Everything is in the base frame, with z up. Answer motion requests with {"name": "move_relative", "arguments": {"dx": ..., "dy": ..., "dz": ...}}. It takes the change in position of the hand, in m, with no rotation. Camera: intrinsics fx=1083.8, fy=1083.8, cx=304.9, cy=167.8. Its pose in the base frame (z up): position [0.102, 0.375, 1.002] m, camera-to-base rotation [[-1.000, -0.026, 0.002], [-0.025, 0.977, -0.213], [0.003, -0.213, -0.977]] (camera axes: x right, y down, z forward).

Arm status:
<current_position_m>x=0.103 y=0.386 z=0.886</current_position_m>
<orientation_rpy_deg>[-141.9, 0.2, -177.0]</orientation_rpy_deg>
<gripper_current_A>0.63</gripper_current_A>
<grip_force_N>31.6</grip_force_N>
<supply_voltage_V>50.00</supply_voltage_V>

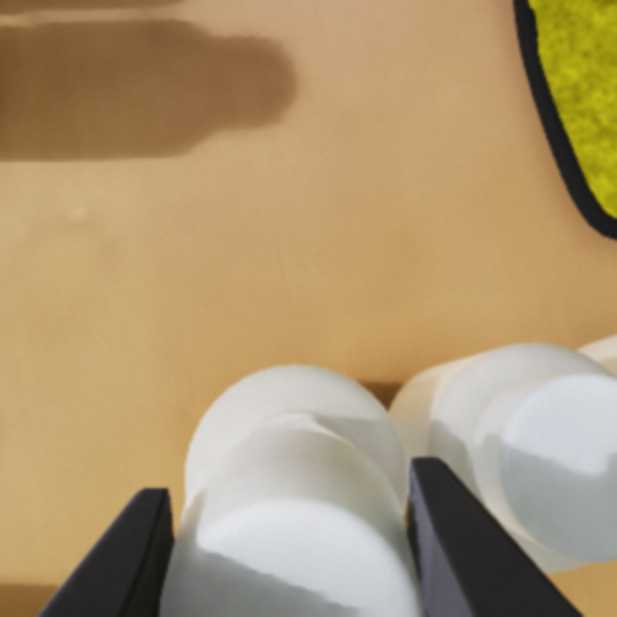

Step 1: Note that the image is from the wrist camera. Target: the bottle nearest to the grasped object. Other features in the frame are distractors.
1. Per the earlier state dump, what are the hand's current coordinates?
x=0.103 y=0.386 z=0.886
